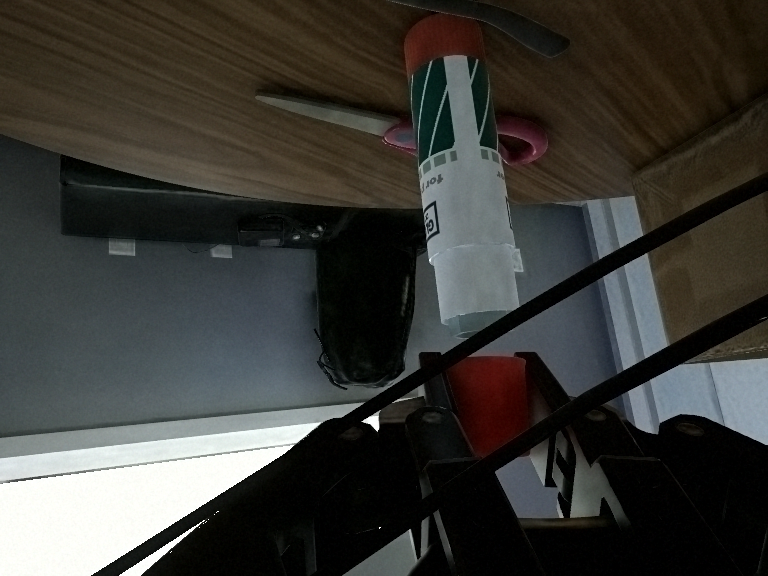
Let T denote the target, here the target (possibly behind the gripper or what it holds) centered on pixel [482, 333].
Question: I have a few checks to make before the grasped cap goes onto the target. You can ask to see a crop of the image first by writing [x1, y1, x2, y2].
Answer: [380, 310, 580, 510]
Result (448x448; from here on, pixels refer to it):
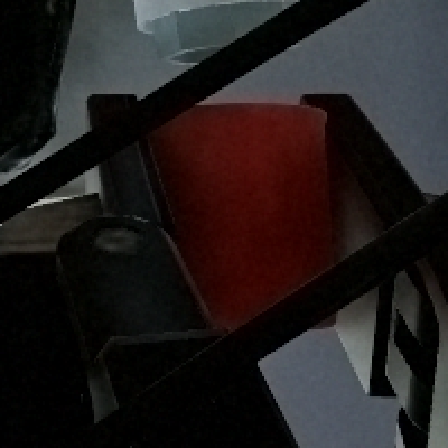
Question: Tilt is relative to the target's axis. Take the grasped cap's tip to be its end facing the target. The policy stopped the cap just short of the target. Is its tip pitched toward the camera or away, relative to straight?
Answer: Its tip is pitched away from the camera.
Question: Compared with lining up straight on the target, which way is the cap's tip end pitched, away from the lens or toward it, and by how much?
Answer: Away from the lens, 2°
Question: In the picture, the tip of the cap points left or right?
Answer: right
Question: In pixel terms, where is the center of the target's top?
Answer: (229, 52)
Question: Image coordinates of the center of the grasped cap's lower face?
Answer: (223, 116)
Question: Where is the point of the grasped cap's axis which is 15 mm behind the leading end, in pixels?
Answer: (230, 233)
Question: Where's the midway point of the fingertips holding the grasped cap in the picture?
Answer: (213, 162)
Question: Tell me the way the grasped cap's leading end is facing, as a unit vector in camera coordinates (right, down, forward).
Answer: [-0.01, -0.97, 0.26]
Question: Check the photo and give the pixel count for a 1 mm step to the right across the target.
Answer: 7.7
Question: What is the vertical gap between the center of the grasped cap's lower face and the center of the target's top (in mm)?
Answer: 8.2
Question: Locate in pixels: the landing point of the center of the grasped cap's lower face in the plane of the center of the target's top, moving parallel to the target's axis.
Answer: (215, 54)
